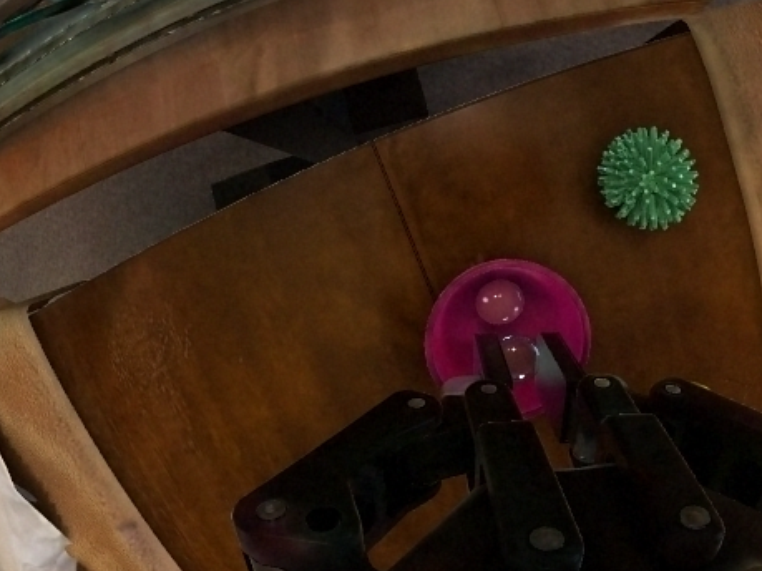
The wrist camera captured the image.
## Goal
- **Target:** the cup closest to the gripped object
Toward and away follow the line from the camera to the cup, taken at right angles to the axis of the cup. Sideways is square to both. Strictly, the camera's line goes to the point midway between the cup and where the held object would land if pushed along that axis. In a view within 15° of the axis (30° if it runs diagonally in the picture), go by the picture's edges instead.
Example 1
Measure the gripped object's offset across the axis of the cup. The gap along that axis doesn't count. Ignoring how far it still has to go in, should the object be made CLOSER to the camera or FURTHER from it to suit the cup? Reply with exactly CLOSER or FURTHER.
CLOSER

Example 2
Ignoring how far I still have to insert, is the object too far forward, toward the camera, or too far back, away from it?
It's too far back.

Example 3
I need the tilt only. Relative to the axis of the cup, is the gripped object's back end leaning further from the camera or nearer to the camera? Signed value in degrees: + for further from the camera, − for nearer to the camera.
12

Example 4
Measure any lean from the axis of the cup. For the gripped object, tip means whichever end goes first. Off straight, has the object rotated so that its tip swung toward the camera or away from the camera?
Toward the camera
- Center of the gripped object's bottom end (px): (514, 355)
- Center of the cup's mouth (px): (509, 345)
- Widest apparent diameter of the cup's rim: 155 px
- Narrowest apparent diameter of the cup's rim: 146 px
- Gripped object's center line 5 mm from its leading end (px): (516, 362)
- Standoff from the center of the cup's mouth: 2.3 mm
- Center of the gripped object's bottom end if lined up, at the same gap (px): (510, 347)
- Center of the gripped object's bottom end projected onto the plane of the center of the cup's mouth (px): (513, 353)
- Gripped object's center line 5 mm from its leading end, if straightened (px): (516, 359)
